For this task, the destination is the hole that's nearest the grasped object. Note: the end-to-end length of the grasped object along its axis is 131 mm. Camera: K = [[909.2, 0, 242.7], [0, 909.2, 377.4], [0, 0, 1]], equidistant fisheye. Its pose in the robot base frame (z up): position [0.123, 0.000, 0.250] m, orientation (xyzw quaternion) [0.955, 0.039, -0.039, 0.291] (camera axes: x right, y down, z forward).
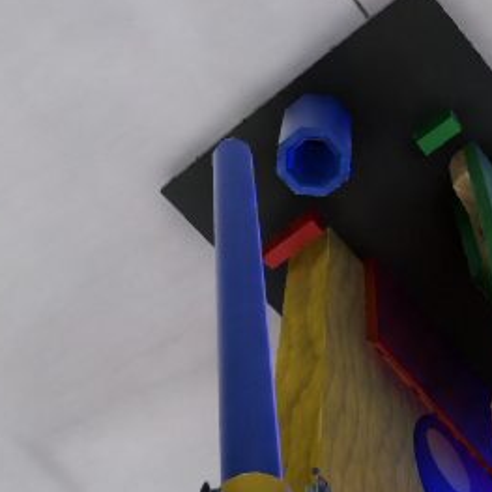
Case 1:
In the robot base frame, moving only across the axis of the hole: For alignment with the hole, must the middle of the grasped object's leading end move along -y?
yes

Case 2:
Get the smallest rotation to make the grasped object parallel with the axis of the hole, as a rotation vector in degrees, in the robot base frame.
[-7, -8, 0]

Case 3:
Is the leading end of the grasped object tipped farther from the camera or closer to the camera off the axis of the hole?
closer

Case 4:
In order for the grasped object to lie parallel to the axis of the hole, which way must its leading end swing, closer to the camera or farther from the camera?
farther

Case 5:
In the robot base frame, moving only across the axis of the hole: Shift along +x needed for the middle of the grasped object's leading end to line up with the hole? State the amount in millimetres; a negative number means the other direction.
20.2

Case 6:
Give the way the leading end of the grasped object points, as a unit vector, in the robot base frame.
[-0.14, 0.13, -0.98]

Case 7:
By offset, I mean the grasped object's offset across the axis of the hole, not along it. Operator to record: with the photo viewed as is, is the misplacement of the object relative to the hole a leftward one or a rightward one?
Leftward

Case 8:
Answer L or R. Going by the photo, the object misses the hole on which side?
L

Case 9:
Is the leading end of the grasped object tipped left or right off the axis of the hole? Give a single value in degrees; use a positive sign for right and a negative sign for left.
-9

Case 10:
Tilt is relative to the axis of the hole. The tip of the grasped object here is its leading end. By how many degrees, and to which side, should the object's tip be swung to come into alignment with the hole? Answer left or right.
9 degrees, right
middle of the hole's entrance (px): (313, 162)
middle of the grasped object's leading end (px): (232, 150)
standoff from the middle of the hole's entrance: 1.0 mm
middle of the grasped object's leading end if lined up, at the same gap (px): (313, 163)
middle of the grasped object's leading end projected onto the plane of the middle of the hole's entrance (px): (232, 148)
